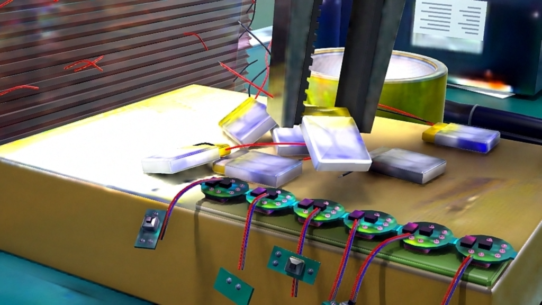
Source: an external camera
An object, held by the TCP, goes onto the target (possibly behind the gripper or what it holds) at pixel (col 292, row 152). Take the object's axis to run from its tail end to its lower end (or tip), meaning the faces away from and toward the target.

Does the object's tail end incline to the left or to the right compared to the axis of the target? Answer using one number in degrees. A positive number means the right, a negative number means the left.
13
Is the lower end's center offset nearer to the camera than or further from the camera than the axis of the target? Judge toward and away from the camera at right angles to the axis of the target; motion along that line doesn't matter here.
nearer
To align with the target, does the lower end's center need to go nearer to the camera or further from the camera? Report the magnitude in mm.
further, 27 mm
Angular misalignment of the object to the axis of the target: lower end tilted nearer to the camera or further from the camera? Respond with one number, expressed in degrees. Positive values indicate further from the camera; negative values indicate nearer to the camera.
24
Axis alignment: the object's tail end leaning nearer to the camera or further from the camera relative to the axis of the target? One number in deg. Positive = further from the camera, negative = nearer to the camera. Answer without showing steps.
-24
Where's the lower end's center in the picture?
x=284, y=96
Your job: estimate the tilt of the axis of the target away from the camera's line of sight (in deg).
72 deg
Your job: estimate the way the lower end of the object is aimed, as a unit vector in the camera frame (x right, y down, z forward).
[-0.24, 0.71, 0.66]
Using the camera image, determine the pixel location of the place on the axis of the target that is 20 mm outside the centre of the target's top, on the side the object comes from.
x=294, y=105
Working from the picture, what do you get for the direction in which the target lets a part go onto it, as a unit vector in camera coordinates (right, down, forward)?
[-0.03, 0.95, 0.32]
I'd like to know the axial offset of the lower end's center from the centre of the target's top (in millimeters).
31 mm
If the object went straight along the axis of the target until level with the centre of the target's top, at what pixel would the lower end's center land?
x=281, y=174
